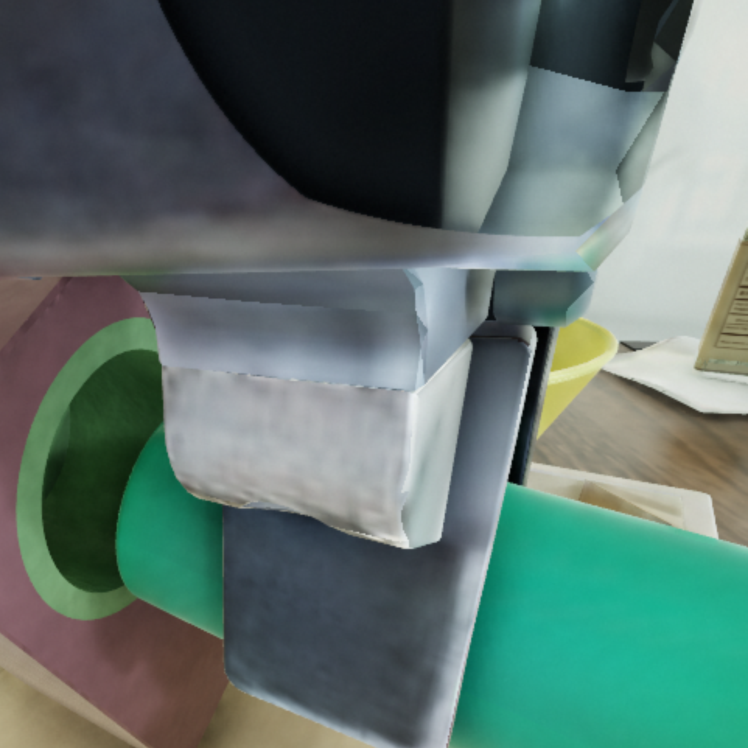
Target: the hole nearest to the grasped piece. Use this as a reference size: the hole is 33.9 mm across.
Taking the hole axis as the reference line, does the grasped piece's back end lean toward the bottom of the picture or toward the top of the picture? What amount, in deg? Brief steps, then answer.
Leading end at (174, 500)
50 mm back along its center line: (595, 649)
If it were straight, that would be at (609, 625)
The difference has a component of 28.3 px toward the bottom of the picture
At about 10.24 px/mm, that's 28.3 / 10.24 = 2.8 mm
Its back end leans asin(2.8 / 50) = 3° that way, so its leading end points toward the top of the picture
=> 3° down
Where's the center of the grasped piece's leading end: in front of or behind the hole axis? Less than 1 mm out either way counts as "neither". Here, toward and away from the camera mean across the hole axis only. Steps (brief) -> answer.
Leading end at (174, 500), hole at (130, 475)
Gap along the axis ≈ 5.0 mm
Pushed straight in, it lands at (146, 492)
Its miss has a component of 19.7 px away from the viewer
Scale that way ≈ 3.97 px/mm
Offset = 19.7 / 3.97 = 5.0 mm
=> Behind
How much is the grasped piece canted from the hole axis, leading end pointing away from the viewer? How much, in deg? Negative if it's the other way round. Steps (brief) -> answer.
Leading end at (174, 500)
50 mm back along its center line: (595, 649)
If it were straight, that would be at (609, 625)
The difference has a component of 3.8 px away from the viewer
At about 1.4 px/mm, that's 3.8 / 1.4 = 2.7 mm
Its back end leans asin(2.7 / 50) = 3° that way, so its leading end points toward the viewer
=> -3
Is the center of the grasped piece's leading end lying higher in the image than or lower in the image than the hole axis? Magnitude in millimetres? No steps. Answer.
1.7 mm lower
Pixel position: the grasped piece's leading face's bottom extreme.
(142, 596)
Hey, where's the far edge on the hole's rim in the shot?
(188, 492)
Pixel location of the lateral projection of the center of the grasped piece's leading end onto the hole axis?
(160, 483)
